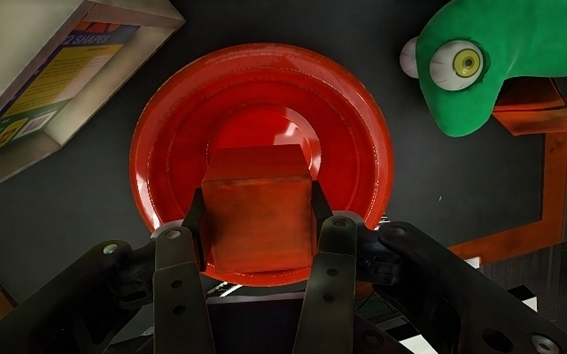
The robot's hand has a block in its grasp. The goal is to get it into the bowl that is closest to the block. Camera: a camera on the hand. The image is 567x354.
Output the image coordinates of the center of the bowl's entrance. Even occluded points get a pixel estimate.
[265, 185]
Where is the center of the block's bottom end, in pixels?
[261, 185]
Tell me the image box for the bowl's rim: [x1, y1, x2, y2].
[150, 70, 373, 273]
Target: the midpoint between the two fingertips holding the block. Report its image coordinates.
[260, 201]
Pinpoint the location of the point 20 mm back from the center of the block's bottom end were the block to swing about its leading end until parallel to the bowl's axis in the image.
[261, 202]
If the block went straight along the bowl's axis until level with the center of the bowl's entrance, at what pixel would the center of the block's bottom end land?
[261, 167]
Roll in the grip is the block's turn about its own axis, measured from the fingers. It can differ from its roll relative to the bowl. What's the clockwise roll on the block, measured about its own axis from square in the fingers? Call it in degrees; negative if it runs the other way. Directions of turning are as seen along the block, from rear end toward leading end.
-1
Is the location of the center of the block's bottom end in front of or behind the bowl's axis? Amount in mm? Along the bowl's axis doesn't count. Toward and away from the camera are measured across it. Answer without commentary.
in front, 13.2 mm
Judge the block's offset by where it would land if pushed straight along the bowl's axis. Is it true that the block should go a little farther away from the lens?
Yes
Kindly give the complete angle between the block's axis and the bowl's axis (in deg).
1°
